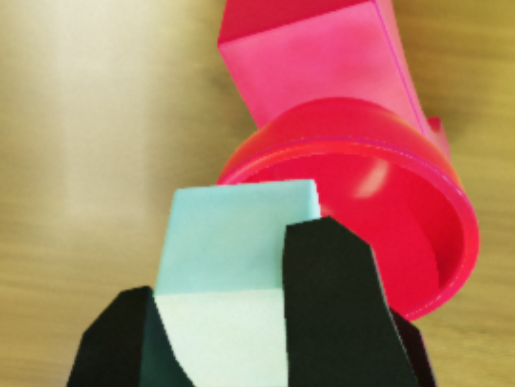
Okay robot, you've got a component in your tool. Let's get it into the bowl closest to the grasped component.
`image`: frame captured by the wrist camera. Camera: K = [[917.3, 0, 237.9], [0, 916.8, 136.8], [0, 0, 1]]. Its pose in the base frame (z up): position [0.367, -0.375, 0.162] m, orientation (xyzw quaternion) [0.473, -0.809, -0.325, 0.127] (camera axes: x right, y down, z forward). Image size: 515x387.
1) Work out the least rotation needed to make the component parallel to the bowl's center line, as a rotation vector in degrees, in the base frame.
[-1, 0, 0]
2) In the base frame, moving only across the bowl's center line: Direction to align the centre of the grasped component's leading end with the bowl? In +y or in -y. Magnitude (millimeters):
10.3 mm -y
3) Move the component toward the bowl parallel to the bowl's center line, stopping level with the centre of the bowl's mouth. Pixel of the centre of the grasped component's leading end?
[256, 230]
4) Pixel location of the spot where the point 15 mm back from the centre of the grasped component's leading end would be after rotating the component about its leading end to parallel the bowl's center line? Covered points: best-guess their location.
[247, 302]
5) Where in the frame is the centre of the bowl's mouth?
[336, 247]
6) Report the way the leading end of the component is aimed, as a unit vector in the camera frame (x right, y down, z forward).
[0.09, -0.64, 0.76]
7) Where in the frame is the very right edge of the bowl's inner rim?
[463, 258]
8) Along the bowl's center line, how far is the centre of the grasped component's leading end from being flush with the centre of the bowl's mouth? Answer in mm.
0.5 mm
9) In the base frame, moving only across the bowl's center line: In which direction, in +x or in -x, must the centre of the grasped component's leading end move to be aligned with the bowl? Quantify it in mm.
9.6 mm -x
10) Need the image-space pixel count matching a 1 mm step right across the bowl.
5.9
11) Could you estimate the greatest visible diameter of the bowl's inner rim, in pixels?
252
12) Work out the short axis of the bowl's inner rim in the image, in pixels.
171
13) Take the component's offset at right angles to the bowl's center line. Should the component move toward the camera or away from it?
away
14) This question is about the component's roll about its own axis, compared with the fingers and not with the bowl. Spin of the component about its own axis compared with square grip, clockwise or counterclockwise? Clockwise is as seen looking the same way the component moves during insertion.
clockwise
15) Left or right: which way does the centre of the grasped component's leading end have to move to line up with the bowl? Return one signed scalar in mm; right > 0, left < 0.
13.8
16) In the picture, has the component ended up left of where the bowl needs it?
Yes
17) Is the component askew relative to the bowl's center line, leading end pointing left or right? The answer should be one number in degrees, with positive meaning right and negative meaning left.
-1
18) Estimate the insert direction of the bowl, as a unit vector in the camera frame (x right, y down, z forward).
[0.10, -0.65, 0.76]
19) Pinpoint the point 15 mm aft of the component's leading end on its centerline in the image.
[248, 301]
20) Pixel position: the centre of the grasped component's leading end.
[255, 232]
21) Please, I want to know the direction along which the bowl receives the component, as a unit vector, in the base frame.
[0.00, 0.00, -1.00]
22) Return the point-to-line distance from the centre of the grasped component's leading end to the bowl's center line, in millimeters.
14.1
